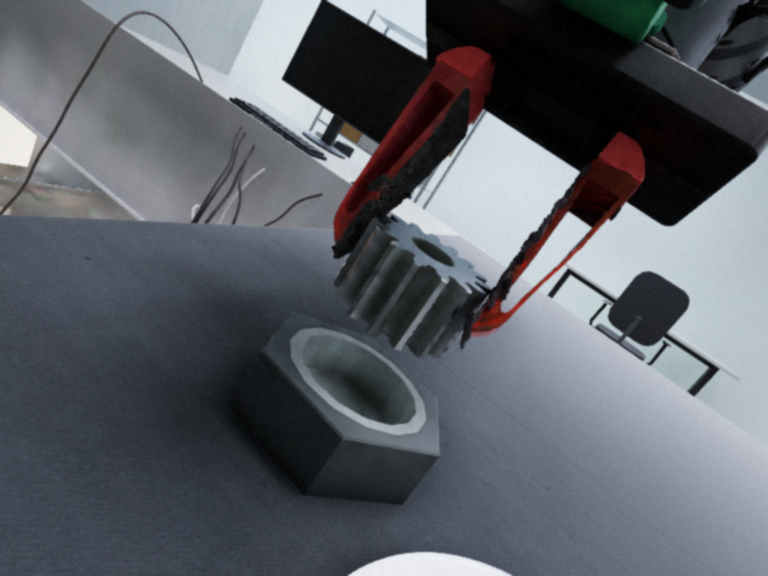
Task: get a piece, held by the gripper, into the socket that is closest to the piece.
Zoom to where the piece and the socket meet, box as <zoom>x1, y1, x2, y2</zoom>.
<zoom>200, 190, 470, 460</zoom>
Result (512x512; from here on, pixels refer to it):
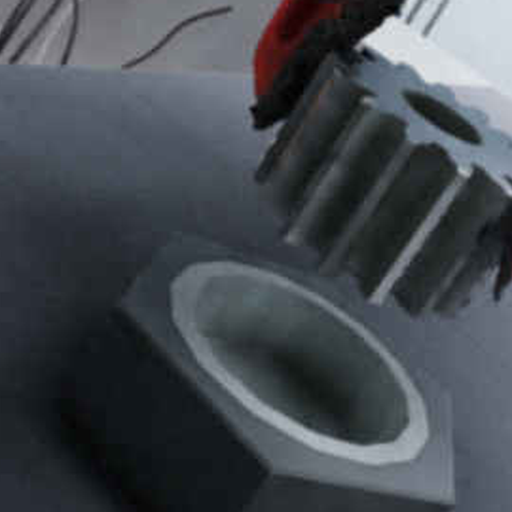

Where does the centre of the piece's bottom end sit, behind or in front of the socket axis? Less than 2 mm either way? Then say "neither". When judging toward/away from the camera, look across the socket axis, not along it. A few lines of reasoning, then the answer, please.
Leading end at [361, 236], socket at [303, 353]
Gap along the axis ≈ 22.5 mm
Pushed straight in, it lands at [294, 337]
Its miss has a component of 8.3 px away from the viewer
Scale that way ≈ 2.51 px/mm
Offset = 8.3 / 2.51 = 3.3 mm
So: behind

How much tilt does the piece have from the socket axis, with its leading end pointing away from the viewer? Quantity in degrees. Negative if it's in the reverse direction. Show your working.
Leading end at [361, 236]
20 mm back along its center line: [424, 142]
If it were straight, that would be at [425, 140]
The difference has a component of 1.7 px toward the viewer
At about 1.21 px/mm, that's 1.7 / 1.21 = 1.4 mm
Its tail end leans asin(1.4 / 20) = 4° that way, so its leading end points away from the viewer
So: 4

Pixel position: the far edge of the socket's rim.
[330, 311]

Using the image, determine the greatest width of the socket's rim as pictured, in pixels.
252

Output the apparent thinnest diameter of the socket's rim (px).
112

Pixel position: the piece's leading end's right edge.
[465, 307]

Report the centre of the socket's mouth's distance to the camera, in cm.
16.8 cm

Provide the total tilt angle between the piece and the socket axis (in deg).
4
